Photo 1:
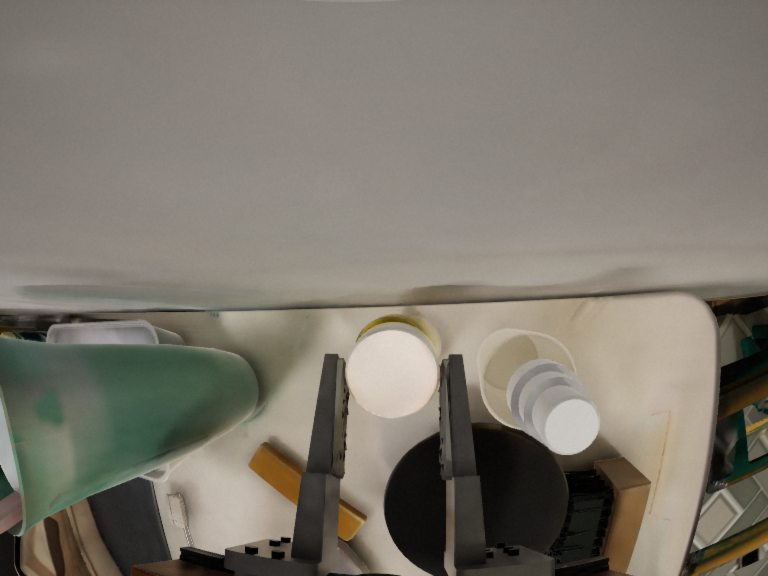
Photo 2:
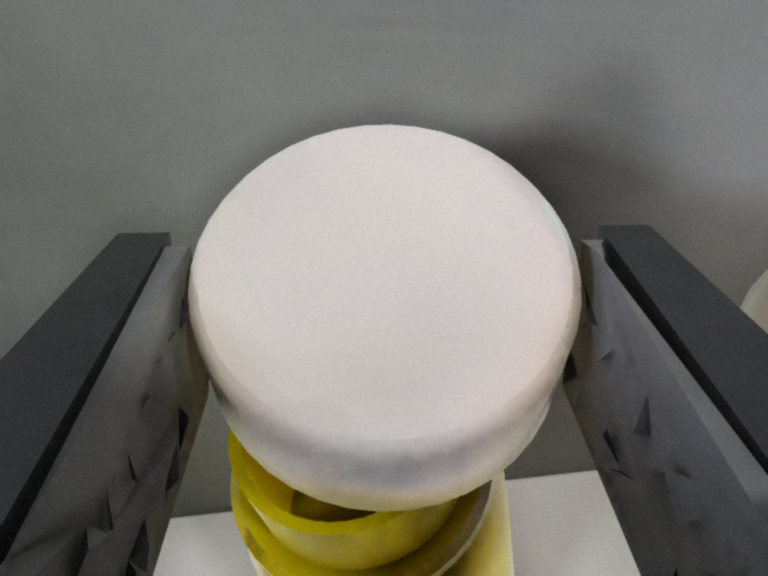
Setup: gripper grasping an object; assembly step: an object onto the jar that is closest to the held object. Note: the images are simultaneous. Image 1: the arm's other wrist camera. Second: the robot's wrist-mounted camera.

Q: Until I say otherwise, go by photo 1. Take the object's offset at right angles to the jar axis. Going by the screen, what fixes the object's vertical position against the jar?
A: Bring it higher

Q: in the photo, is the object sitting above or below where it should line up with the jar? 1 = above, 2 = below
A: 2

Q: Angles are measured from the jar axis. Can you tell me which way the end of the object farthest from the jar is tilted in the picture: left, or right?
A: Right

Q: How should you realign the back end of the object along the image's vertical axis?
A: Tilt it up

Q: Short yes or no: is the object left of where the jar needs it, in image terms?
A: No

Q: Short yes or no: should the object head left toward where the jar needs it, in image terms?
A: Yes

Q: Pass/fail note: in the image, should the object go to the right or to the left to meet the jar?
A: To the left
